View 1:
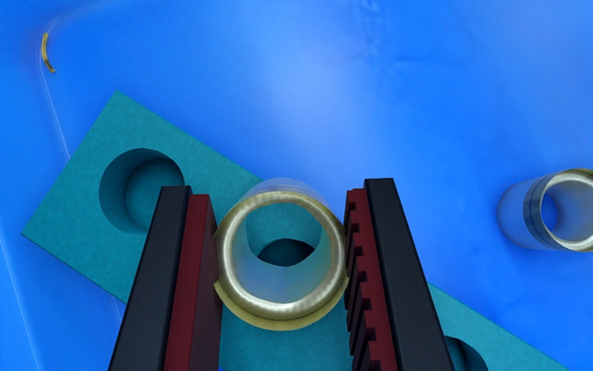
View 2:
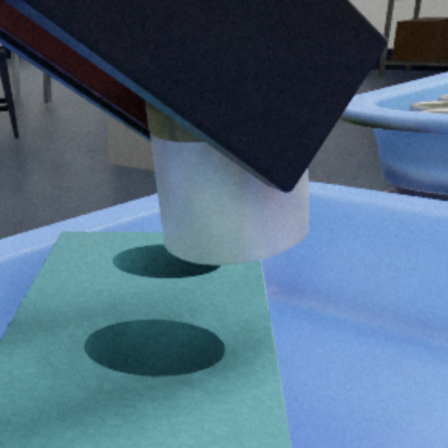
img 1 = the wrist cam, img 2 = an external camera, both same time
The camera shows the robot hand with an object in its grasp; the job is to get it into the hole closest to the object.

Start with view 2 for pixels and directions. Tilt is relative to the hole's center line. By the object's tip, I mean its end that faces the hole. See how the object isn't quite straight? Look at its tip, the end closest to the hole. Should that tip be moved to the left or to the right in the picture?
Left
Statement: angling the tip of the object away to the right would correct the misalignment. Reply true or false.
false
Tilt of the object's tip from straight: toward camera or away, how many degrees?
Away, 8°
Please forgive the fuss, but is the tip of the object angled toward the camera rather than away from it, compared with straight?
No
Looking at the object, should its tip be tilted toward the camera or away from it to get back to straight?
toward
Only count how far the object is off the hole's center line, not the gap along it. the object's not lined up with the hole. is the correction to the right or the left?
to the left
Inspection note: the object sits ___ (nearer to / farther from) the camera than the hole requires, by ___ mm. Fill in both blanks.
Farther from, 7.4 mm
